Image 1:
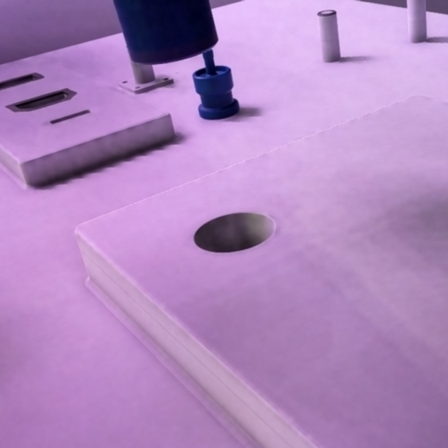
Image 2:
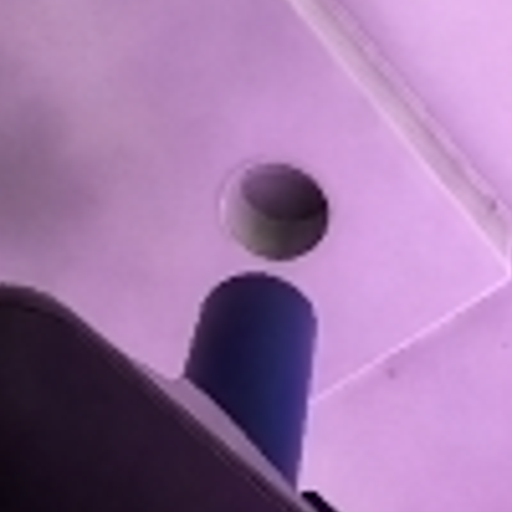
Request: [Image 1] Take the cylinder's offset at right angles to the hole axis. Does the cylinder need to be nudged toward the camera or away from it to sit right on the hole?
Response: Away from it
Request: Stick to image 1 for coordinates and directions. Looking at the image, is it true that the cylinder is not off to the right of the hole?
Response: Yes
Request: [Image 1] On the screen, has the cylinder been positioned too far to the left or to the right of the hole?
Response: It has been positioned too far to the left.
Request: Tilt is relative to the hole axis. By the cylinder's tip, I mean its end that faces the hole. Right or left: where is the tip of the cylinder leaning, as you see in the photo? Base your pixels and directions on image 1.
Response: right
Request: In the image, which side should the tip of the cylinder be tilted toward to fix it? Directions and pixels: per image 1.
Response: Left
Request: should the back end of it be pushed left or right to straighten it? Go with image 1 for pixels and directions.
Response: right
